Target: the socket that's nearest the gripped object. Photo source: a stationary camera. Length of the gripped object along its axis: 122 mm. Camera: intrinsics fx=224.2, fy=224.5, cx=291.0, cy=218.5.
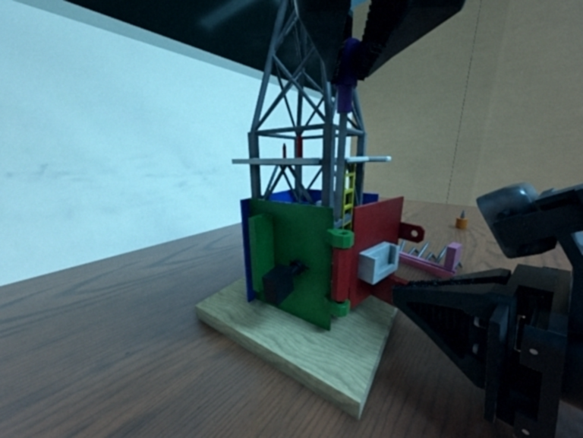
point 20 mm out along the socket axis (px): [343, 208]
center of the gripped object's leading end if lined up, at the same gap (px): [342, 223]
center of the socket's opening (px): [342, 232]
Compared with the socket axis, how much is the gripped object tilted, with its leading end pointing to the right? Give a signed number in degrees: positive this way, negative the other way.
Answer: -1
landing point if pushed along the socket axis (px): [336, 231]
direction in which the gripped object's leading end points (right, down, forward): [-0.01, 0.96, 0.27]
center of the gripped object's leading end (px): [336, 221]
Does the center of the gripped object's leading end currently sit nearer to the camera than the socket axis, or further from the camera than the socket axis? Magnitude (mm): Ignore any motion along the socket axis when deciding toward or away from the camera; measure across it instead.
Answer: Hard to tell from this view: somewhere between 3 mm nearer and 8 mm further. I'd look again from closer, or from another side.
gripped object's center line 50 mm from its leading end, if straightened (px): [339, 157]
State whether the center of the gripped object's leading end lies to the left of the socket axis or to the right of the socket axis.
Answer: left
